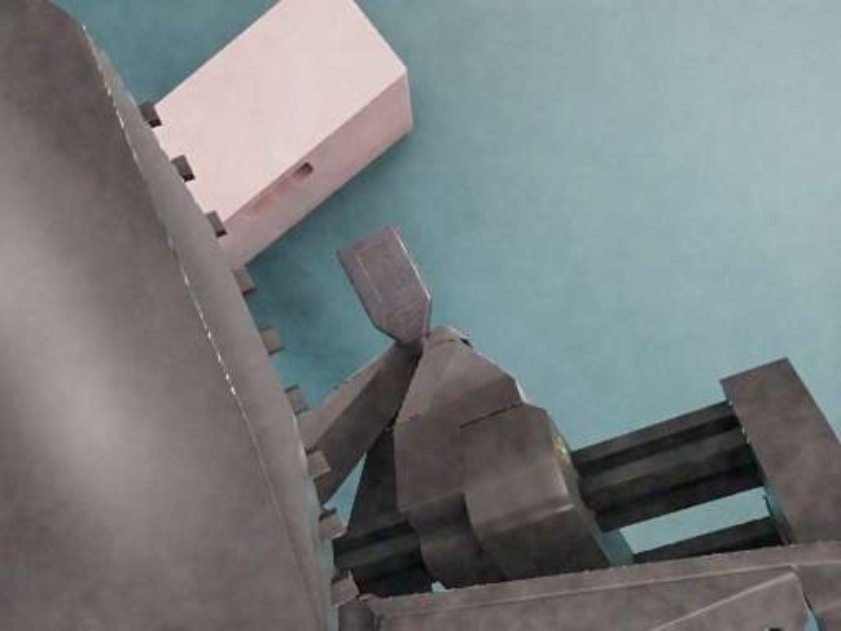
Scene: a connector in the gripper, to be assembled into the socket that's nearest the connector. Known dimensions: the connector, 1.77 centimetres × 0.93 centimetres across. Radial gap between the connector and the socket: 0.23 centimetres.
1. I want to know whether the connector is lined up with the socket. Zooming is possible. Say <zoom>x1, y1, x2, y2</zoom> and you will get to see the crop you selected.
<zoom>180, 70, 550, 440</zoom>
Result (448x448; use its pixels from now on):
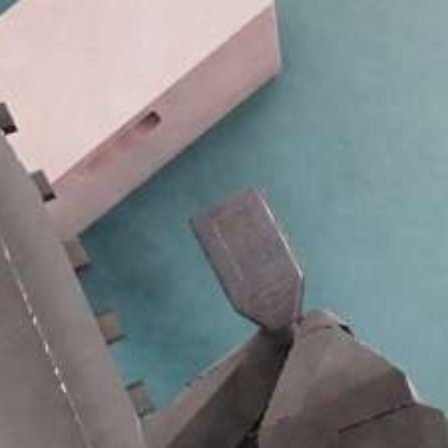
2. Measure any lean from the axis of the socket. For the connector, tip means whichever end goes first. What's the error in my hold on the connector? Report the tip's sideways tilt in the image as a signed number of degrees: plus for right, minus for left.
11°
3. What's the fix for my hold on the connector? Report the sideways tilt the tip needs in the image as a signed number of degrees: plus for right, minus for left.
-11°
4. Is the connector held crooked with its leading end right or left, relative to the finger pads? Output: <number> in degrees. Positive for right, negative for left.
-4
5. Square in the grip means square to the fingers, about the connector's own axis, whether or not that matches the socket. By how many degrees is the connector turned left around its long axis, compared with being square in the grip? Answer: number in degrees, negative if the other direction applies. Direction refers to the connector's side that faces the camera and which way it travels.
-15
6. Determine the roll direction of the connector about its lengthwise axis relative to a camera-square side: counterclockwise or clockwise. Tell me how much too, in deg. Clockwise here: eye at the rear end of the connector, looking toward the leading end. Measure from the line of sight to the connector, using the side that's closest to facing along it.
2° counterclockwise
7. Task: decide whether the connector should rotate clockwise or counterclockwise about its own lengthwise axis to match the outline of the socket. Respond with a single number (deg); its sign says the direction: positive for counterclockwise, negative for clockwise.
1
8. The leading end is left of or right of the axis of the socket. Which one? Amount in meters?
0.0105 m right
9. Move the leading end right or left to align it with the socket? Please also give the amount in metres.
0.0105 m left
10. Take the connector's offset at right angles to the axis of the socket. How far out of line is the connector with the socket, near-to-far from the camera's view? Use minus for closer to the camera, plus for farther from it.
+4.0 mm
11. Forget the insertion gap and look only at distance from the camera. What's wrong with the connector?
Too far from the camera.
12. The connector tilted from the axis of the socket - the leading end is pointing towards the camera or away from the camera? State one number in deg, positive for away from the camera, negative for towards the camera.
-1
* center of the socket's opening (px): (118, 147)
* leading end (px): (223, 200)
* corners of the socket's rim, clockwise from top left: (70, 177), (153, 109), (163, 119), (86, 182)
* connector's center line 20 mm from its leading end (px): (264, 281)
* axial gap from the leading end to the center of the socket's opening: 0.0225 m
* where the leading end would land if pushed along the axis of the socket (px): (159, 120)
